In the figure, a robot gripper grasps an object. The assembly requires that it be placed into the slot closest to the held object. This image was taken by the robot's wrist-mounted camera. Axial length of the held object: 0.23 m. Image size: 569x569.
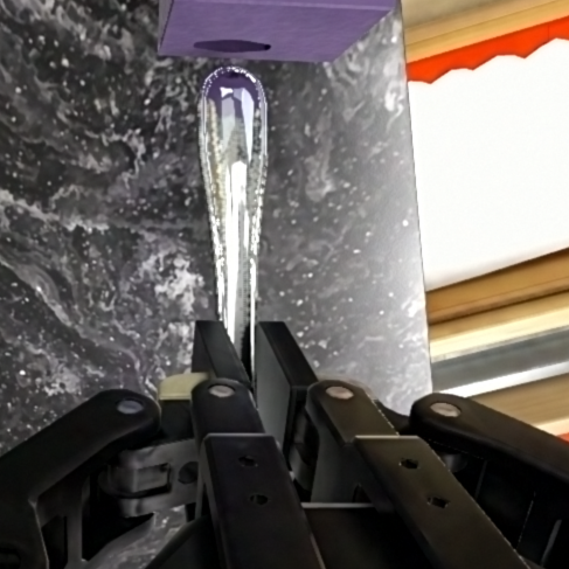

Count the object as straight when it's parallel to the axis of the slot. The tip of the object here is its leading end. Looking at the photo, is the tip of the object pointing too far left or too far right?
It's pointing too far left.
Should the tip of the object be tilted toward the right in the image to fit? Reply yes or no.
yes
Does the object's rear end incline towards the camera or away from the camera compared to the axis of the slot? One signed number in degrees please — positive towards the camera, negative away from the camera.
18
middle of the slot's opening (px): (232, 46)
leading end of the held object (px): (230, 66)
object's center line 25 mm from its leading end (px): (233, 146)
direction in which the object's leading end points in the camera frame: [0.01, -0.98, 0.21]
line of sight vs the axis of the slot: 72°
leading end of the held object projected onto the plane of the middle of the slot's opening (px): (231, 46)
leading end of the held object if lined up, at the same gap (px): (231, 67)
